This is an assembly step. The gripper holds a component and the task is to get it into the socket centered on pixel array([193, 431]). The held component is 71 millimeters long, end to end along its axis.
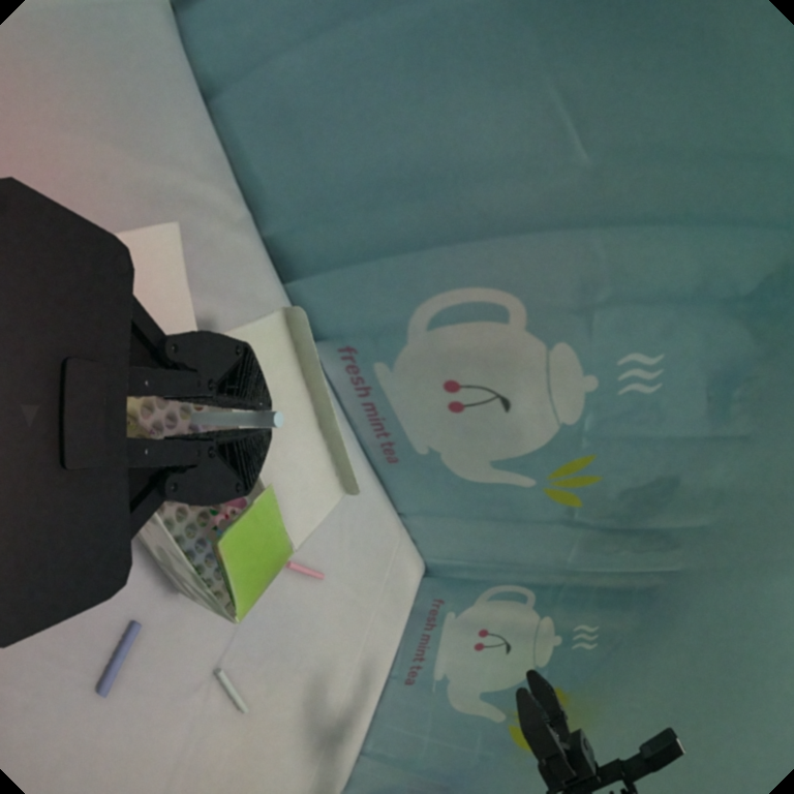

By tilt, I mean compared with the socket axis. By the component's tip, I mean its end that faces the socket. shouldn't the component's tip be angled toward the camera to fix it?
no
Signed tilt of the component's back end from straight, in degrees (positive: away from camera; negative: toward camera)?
+5°
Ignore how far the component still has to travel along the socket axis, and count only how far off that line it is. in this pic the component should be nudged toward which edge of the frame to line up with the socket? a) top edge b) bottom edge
b
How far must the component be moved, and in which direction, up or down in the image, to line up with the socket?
8.7 mm down
